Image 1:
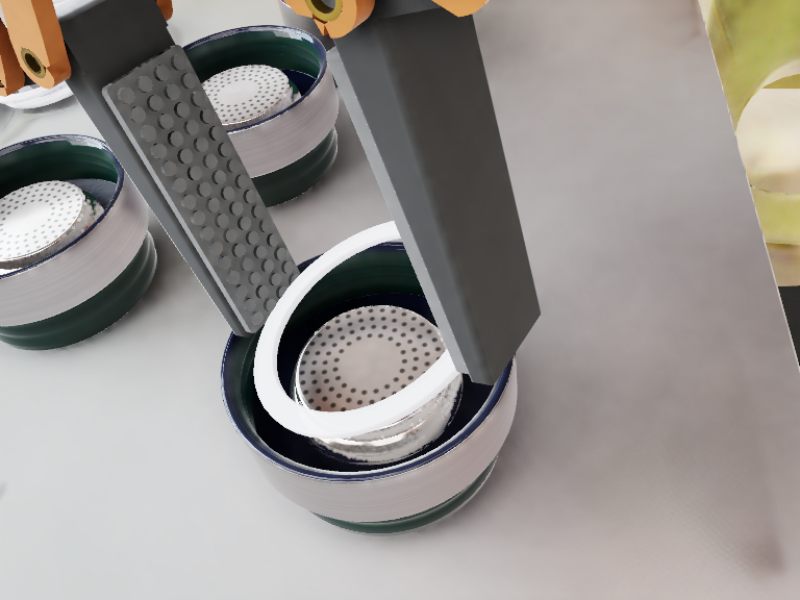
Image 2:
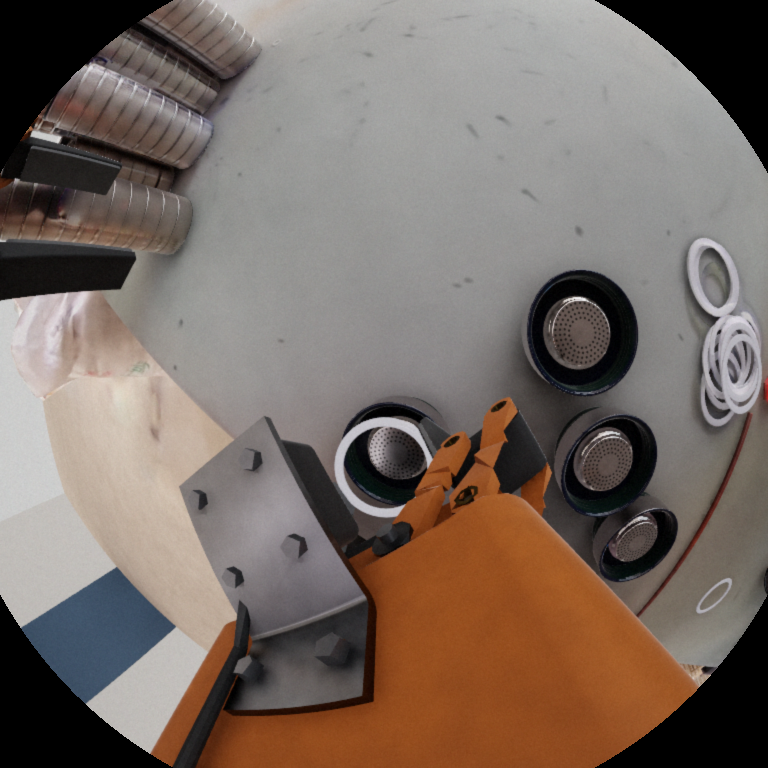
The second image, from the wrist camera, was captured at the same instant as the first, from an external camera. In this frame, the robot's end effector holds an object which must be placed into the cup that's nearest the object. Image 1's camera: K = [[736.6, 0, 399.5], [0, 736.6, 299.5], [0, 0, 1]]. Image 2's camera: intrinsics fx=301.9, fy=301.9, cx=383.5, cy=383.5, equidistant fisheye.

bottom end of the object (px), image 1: [371, 320]
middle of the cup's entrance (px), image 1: [364, 345]
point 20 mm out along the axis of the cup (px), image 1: [347, 287]
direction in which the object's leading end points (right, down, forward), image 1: [0.45, 0.62, 0.64]
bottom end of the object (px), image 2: [384, 468]
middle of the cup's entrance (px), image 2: [393, 457]
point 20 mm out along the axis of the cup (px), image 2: [383, 472]
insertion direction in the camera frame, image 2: [0.29, -0.17, 0.94]
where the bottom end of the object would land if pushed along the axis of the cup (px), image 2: [389, 461]
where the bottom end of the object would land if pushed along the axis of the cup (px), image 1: [379, 347]
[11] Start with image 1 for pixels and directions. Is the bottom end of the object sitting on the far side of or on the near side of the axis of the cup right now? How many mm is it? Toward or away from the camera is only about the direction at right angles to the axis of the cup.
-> near side, 2 mm
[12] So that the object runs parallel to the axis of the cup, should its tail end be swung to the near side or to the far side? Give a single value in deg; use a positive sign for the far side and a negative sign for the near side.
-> -7.1
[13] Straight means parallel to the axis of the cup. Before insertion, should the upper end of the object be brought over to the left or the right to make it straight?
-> right
